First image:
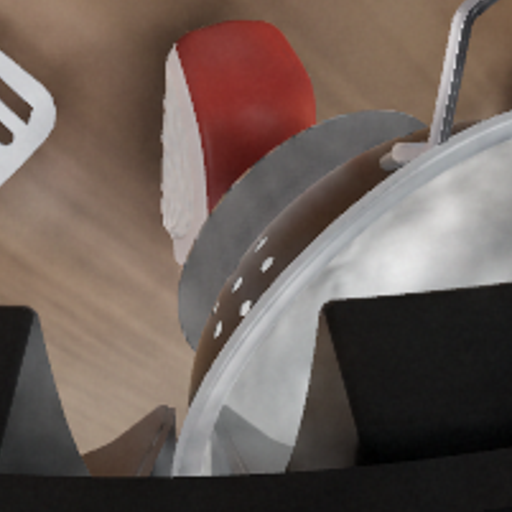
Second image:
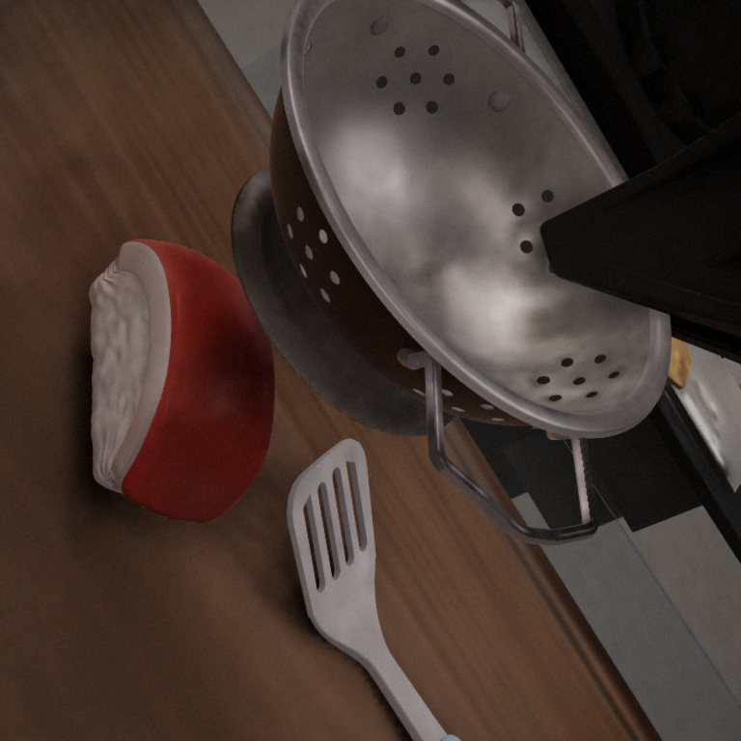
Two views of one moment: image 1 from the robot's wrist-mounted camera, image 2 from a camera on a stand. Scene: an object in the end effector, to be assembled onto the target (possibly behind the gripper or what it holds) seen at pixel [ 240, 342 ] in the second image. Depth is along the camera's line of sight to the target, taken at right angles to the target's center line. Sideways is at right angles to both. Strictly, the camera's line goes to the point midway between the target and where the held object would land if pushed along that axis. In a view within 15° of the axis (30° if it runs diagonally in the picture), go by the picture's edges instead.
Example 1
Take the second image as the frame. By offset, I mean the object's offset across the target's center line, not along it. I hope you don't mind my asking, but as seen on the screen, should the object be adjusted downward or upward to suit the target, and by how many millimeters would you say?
Upward, 2.8 mm
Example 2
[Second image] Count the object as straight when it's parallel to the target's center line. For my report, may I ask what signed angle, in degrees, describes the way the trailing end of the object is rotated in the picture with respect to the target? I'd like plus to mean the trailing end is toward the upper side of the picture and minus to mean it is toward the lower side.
+7.0°
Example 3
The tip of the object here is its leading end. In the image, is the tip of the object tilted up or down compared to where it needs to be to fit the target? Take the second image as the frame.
down
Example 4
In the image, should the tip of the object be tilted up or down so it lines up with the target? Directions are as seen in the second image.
up
